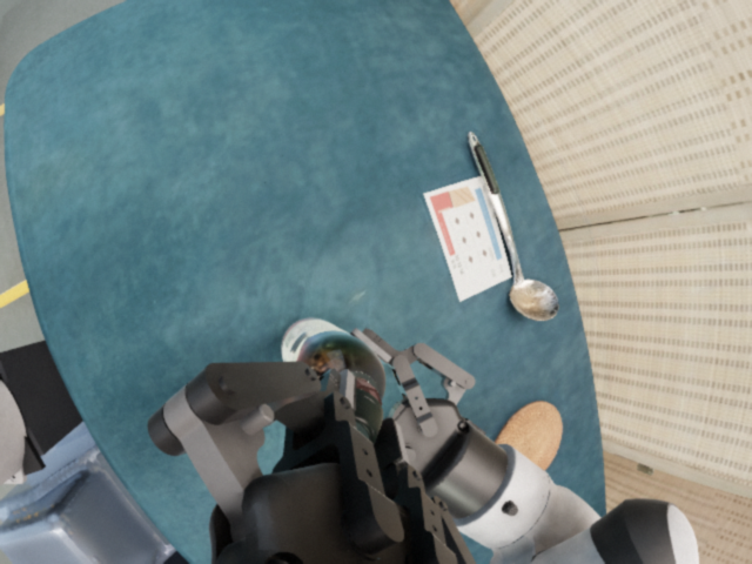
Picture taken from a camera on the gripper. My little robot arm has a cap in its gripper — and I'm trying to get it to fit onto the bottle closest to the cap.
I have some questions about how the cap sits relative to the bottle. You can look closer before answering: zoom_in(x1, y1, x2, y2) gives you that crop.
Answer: zoom_in(290, 320, 420, 450)
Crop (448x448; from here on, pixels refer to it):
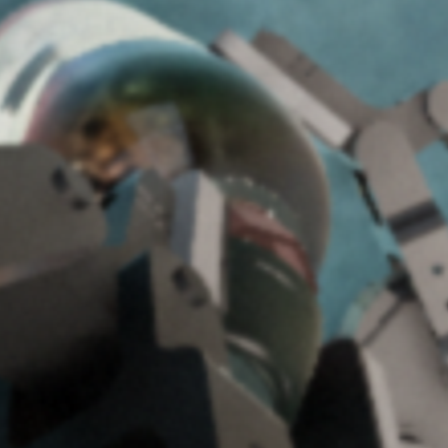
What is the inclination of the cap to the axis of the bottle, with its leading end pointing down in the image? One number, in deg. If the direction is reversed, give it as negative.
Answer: -20
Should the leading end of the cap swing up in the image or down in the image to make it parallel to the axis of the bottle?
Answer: down
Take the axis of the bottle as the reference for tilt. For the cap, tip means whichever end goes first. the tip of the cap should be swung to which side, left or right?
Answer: left
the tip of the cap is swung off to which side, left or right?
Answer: right
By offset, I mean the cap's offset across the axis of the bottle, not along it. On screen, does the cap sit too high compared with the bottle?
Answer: Yes
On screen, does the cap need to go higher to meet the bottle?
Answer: No
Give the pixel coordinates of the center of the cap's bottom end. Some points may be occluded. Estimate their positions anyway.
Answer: [226, 309]
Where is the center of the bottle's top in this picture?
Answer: [247, 294]
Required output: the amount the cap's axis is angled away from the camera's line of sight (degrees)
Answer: 45 degrees
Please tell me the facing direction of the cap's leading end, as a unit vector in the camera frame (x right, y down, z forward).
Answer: [0.23, -0.34, 0.91]
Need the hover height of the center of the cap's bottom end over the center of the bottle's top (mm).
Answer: 16.8 mm
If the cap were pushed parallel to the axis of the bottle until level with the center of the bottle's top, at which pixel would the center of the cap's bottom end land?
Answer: [198, 274]
